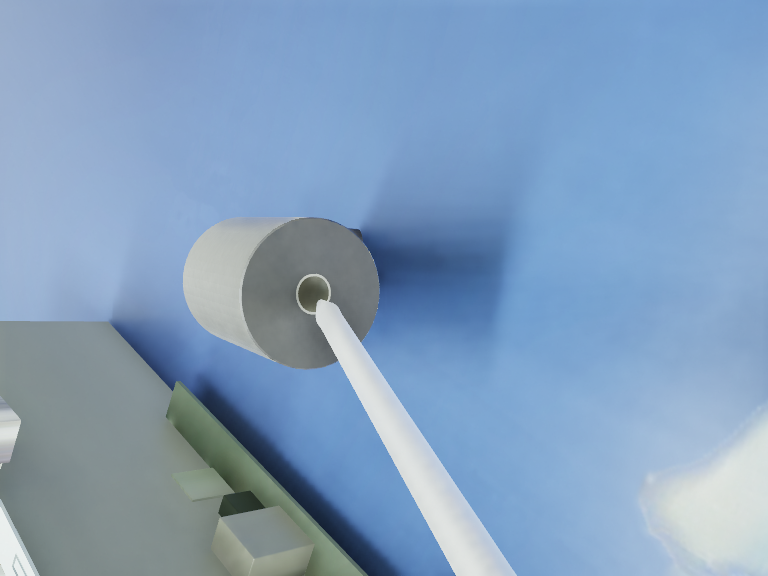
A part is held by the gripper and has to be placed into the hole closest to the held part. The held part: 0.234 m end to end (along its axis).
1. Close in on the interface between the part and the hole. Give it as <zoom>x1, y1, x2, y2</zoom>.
<zoom>260, 230, 410, 380</zoom>
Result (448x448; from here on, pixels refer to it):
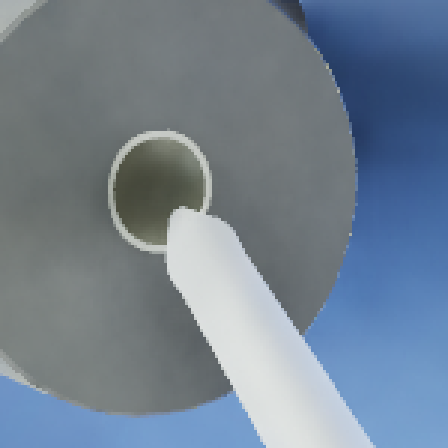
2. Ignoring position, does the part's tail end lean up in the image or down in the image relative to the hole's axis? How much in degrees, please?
down, 13°
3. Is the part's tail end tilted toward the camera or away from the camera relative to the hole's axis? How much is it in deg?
toward, 14°
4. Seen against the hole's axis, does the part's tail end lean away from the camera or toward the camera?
toward
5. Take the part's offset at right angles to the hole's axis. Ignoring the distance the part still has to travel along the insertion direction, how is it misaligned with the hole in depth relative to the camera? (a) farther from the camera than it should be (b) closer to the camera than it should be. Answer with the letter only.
a
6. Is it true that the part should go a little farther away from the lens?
No
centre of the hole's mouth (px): (159, 191)
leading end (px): (182, 220)
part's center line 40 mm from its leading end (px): (272, 391)
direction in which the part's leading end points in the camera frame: [-0.22, -0.25, 0.94]
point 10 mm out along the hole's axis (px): (214, 203)
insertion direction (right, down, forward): [-0.49, -0.08, 0.87]
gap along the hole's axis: 2.4 mm
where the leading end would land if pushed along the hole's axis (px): (169, 217)
